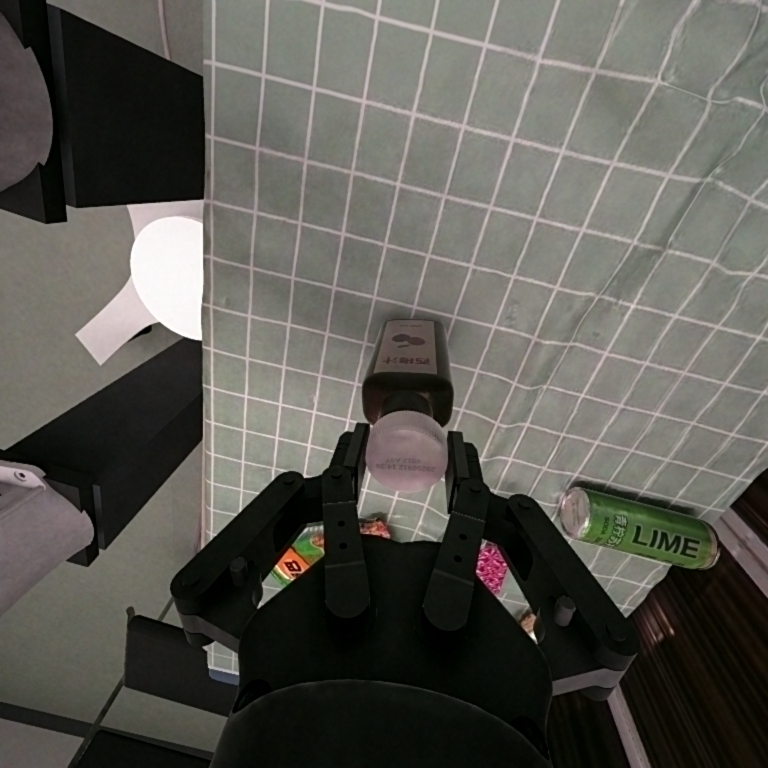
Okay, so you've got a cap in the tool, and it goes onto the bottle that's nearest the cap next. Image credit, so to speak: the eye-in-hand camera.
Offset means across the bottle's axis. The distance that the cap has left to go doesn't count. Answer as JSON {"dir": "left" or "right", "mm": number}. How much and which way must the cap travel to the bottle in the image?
{"dir": "left", "mm": 2.2}
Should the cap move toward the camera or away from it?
away
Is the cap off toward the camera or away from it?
toward
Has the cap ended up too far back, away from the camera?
No
